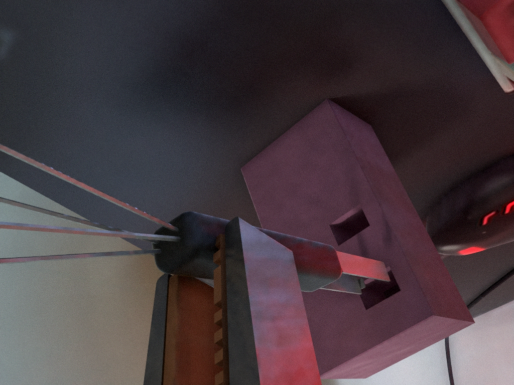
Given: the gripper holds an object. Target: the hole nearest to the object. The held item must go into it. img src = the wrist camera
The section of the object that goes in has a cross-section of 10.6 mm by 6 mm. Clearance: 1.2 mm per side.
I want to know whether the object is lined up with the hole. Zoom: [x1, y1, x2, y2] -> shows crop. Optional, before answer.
[310, 220, 450, 360]
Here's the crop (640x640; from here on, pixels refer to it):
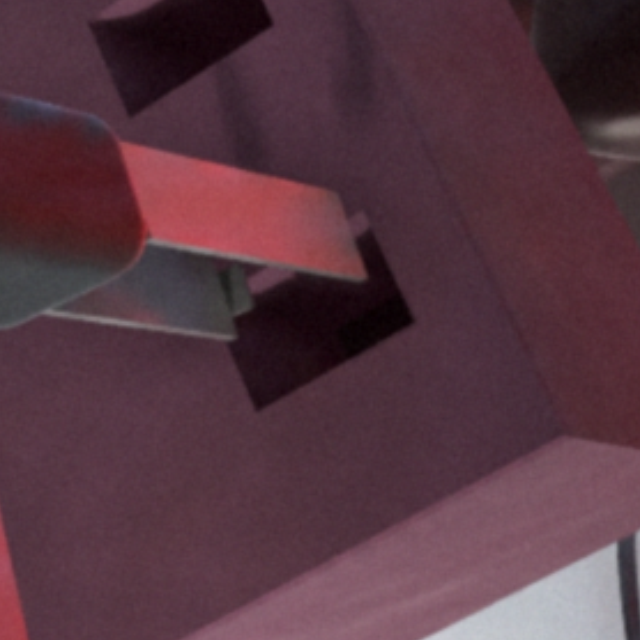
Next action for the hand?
Roll the object 6.0° counterclockwise, as seen from its tail end. Move the object 2.5 mm down in the image. Then push it straight in.
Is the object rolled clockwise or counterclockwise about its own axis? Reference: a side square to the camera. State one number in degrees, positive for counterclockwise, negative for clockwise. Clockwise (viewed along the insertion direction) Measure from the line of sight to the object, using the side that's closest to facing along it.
31.7
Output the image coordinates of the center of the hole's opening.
[309, 312]
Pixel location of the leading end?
[286, 267]
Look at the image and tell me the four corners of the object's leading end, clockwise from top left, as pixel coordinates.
[205, 256], [340, 192], [371, 279], [234, 340]
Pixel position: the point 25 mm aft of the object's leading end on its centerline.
[76, 228]
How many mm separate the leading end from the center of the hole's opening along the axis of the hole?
4.3 mm
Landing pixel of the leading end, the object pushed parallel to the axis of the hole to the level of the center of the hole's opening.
[319, 275]
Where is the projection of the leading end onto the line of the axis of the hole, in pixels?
[276, 304]
